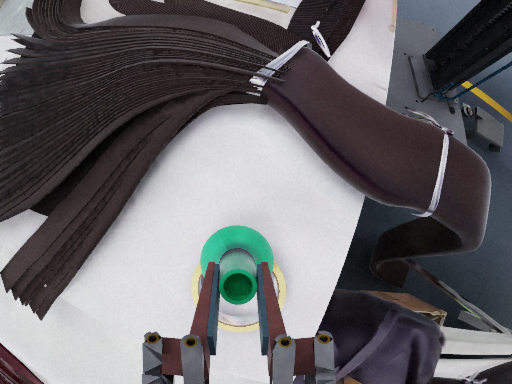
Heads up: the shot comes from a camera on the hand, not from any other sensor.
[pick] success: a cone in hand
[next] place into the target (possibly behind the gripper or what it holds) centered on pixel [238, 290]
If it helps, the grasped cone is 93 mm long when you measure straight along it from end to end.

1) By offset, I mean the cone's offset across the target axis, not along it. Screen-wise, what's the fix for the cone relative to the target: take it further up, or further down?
Take it further down on the screen.

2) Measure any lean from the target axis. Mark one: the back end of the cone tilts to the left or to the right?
right
